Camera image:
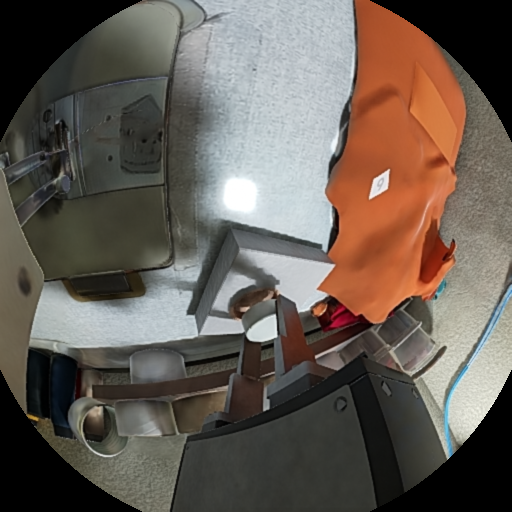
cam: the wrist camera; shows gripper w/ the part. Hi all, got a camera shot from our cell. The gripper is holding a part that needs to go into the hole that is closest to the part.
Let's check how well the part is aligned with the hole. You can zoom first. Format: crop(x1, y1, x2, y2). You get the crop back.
crop(200, 250, 300, 350)
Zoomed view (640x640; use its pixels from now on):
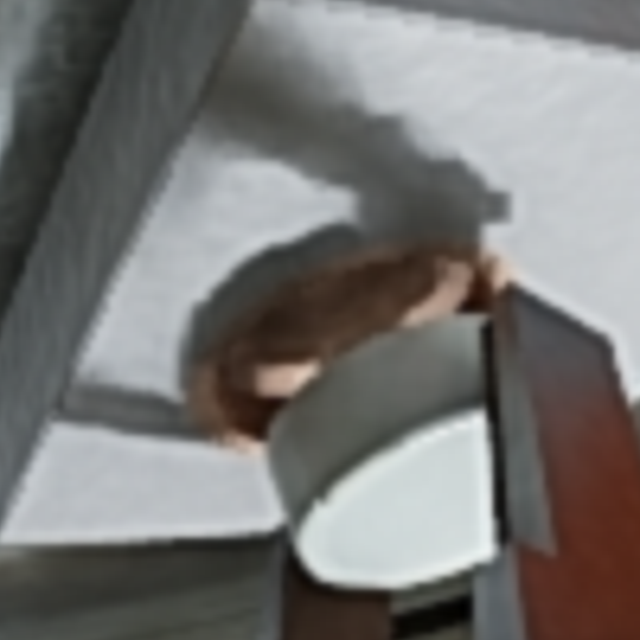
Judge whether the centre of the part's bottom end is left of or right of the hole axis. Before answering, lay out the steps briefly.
Leading end at [411, 410], hole at [360, 359]
Gap along the axis ≈ 11.5 mm
Pushed straight in, it lands at [381, 344]
Its miss has a component of 24.7 px right
Scale that way ≈ 7.16 px/mm
Offset = 24.7 / 7.16 = 3.4 mm
Answer: right
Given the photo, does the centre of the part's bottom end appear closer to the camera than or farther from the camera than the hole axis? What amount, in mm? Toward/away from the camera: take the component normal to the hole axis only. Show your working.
Leading end at [411, 410], hole at [360, 359]
Gap along the axis ≈ 11.5 mm
Pushed straight in, it lands at [381, 344]
Its miss has a component of 5.3 px closer to the camera
Scale that way ≈ 3.65 px/mm
Offset = 5.3 / 3.65 = 1.5 mm
Answer: 1.5 mm closer
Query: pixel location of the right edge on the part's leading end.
[551, 347]
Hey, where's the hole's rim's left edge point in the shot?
[220, 418]
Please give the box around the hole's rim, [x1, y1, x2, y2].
[213, 258, 500, 445]
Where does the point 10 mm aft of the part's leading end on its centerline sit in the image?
[437, 470]
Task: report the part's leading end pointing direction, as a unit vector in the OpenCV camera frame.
[-0.32, -0.59, 0.74]
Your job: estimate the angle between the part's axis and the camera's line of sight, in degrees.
59
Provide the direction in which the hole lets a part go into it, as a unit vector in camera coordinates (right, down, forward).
[-0.34, -0.63, 0.70]
